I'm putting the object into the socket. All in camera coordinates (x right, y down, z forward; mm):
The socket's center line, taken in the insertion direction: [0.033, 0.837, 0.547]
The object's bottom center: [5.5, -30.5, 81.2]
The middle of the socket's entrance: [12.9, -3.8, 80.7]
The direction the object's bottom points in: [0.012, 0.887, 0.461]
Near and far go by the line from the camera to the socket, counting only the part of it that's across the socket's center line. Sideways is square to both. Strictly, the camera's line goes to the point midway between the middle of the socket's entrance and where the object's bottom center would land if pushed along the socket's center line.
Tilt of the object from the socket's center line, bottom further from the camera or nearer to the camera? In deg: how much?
Nearer, 6°
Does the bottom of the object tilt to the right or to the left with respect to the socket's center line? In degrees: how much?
Left, 1°
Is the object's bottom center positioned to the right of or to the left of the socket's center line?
Left
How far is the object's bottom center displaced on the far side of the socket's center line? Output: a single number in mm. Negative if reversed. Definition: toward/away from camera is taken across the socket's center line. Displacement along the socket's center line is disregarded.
14
